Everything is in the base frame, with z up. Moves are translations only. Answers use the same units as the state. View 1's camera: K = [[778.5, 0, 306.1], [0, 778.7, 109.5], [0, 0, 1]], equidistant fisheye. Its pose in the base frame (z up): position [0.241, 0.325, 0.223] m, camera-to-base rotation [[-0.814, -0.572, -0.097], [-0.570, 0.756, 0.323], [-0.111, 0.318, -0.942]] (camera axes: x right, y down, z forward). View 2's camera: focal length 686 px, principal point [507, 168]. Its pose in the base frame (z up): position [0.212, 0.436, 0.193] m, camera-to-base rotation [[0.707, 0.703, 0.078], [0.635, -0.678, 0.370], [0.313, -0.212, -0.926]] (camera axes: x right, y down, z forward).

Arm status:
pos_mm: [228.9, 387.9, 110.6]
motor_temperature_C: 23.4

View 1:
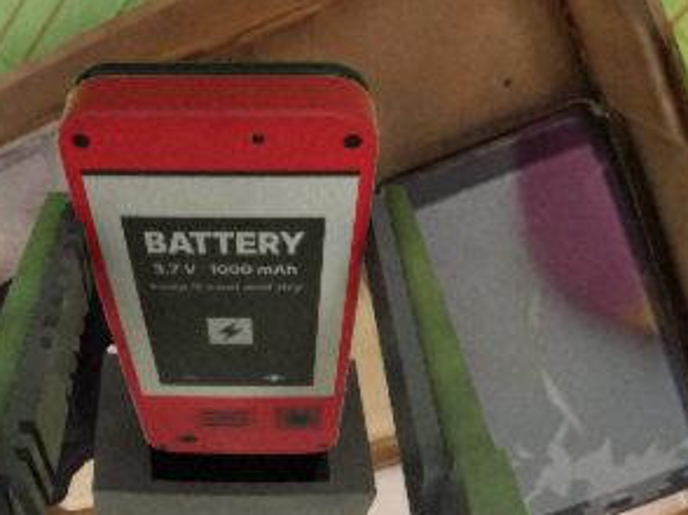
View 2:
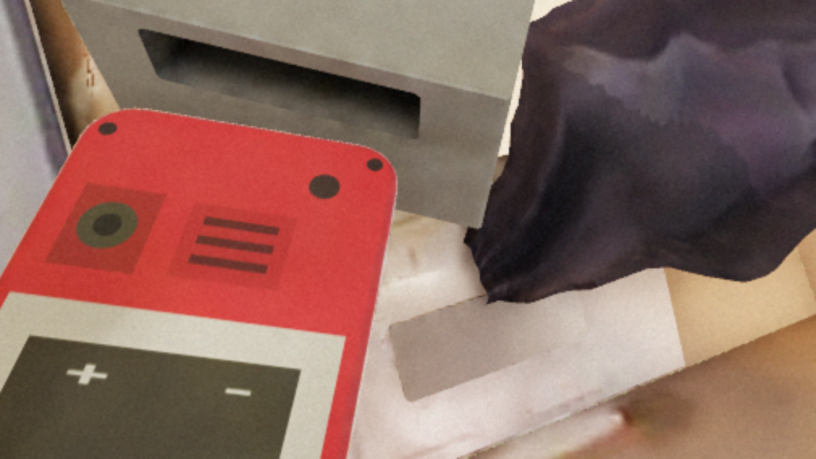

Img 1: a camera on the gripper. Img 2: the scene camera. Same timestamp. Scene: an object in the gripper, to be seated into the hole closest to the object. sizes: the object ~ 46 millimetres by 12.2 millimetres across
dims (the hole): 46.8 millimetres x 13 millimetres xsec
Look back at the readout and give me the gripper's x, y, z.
[228.9, 387.9, 110.6]
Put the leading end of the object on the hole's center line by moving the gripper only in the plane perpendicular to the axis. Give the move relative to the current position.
[-0.6, 0.3, 1.6]
